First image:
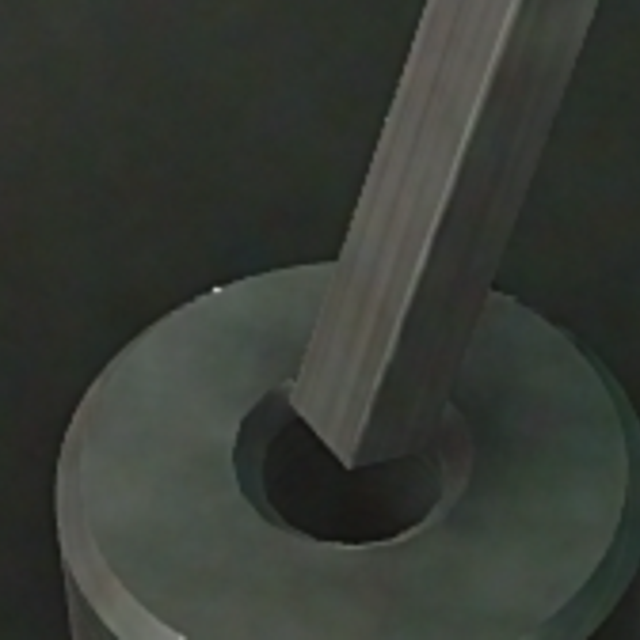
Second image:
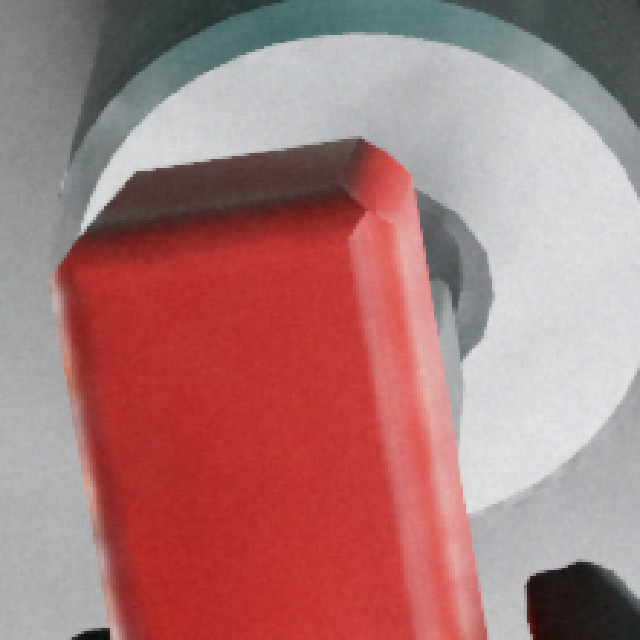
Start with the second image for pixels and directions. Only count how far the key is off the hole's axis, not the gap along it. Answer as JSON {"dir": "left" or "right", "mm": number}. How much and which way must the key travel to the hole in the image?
{"dir": "left", "mm": 2.3}

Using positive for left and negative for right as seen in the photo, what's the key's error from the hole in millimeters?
-2.3 mm

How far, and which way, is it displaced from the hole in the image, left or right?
2.3 mm right

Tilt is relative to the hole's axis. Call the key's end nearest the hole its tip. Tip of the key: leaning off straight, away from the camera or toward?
Away

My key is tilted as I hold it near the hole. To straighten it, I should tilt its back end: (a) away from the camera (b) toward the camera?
a

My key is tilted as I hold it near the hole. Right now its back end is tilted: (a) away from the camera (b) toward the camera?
b

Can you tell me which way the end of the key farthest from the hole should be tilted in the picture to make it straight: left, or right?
Right
